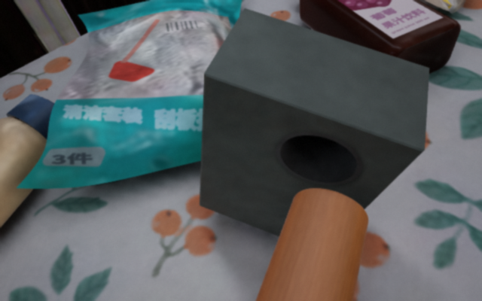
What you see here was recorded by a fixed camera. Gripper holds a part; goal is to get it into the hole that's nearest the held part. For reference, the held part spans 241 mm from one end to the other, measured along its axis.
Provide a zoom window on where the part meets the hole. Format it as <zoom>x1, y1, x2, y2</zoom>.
<zoom>192, 11, 482, 301</zoom>
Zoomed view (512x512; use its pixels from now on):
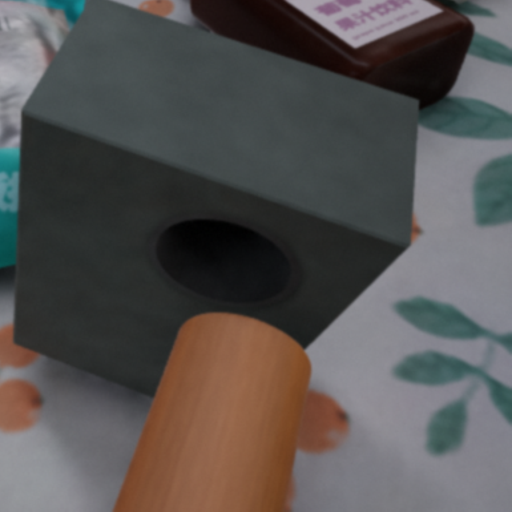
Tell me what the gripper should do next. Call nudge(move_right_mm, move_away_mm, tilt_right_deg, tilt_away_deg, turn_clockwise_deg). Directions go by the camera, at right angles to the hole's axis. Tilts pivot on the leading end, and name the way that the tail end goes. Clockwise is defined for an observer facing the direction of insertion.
nudge(-8.6, -5.3, 2, 1, 0)
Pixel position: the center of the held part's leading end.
(243, 349)
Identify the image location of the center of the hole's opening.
(221, 263)
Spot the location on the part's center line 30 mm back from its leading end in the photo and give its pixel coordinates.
(203, 493)
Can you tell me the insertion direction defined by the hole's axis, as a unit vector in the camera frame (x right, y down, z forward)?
[0.34, -0.76, 0.55]
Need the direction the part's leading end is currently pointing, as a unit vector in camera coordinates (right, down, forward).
[0.38, -0.74, 0.55]
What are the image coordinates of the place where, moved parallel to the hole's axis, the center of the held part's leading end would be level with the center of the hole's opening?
(257, 287)
